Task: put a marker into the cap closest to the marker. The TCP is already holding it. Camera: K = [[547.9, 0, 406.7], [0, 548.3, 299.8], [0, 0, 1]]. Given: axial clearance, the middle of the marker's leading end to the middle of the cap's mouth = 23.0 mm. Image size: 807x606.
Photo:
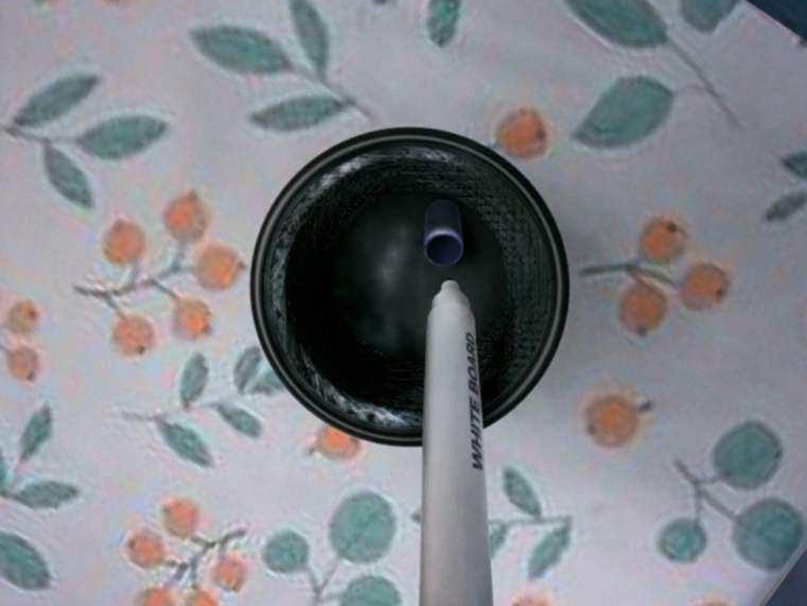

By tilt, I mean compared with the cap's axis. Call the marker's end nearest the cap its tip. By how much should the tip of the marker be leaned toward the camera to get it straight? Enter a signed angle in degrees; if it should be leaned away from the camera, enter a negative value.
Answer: 3°
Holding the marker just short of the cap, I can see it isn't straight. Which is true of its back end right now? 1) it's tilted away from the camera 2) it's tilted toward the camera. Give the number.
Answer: 2
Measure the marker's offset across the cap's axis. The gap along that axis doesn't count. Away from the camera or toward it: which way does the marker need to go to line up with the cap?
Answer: away
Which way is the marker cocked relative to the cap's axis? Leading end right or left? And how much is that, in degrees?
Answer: 1 deg right
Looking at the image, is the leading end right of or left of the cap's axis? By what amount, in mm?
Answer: 2 mm right
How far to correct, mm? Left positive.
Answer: 2 mm
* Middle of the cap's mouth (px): (443, 250)
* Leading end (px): (449, 278)
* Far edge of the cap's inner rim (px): (444, 264)
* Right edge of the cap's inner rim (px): (460, 249)
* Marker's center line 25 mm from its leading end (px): (450, 319)
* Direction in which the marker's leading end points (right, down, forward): [0.05, -0.56, 0.82]
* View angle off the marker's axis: 32 deg
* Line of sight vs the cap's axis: 32 deg
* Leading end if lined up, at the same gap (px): (444, 283)
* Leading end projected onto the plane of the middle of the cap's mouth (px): (448, 245)
